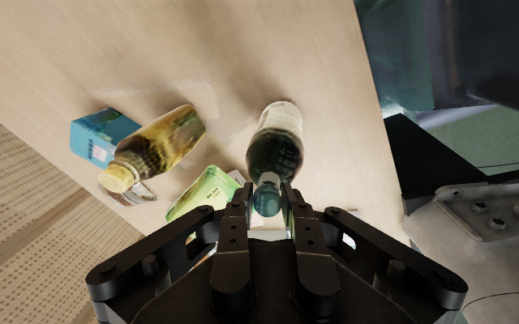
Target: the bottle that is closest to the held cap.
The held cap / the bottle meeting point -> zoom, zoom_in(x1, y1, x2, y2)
zoom_in(200, 130, 300, 230)
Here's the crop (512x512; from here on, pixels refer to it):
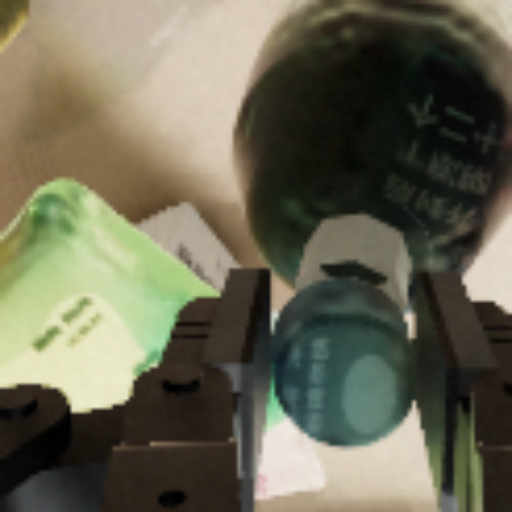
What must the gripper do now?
Swing the held cap's tail end 6.5° left and 21.5° away from the camera, pivoting on its leading end. Shift the held cap 2 mm toward the camera. Then push it straight on.
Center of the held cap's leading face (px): (341, 342)
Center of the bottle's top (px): (350, 296)
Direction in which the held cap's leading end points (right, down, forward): [0.00, -0.24, 0.97]
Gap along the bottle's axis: 10 mm
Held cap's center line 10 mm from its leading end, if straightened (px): (333, 386)
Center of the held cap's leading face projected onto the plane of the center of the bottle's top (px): (349, 303)
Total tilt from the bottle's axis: 22.5°
